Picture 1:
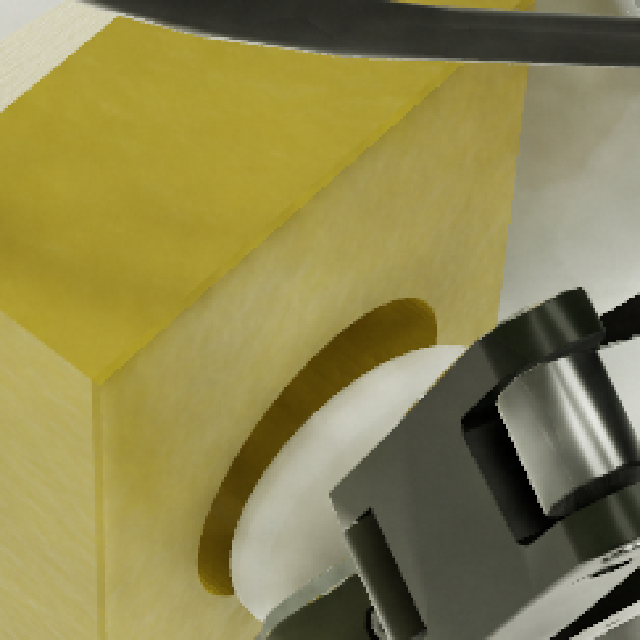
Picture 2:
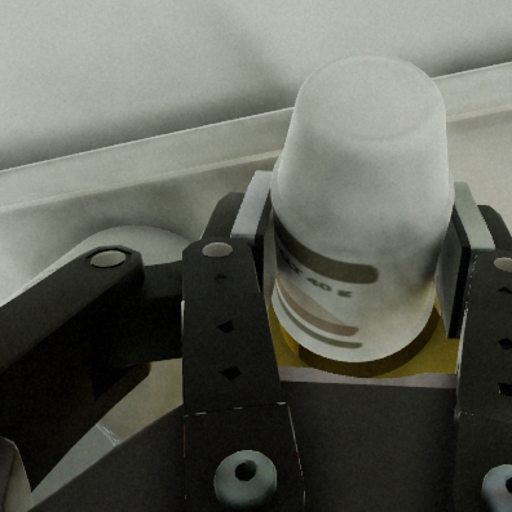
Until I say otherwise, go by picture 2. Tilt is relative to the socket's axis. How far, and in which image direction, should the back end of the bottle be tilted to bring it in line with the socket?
11° to the left
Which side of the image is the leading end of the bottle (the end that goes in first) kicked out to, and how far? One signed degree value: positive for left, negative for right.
11°
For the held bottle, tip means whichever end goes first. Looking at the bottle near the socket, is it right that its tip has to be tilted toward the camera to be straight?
Yes
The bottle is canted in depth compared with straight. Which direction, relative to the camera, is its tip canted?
Away from the camera
